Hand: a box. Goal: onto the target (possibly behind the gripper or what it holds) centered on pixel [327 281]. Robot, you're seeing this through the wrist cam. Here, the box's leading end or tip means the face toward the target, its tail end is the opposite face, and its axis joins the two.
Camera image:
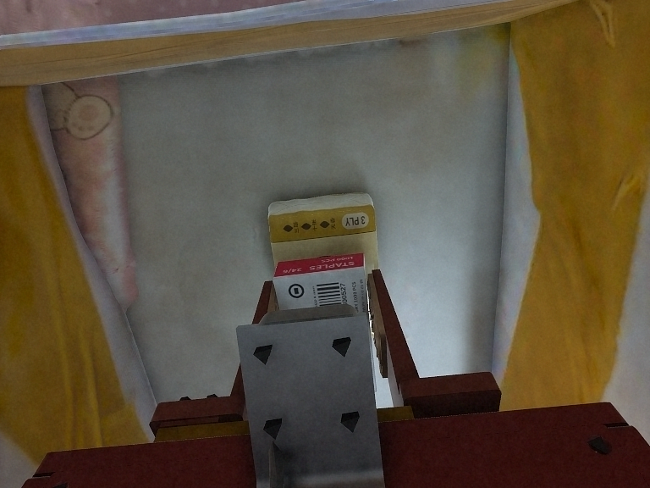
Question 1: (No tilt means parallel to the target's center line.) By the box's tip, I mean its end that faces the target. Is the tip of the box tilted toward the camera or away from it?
toward

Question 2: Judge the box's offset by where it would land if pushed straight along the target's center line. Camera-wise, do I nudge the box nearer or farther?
nearer

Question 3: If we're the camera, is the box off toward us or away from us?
away from us

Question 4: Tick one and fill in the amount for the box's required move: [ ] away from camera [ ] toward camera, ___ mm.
Toward camera, 10.6 mm
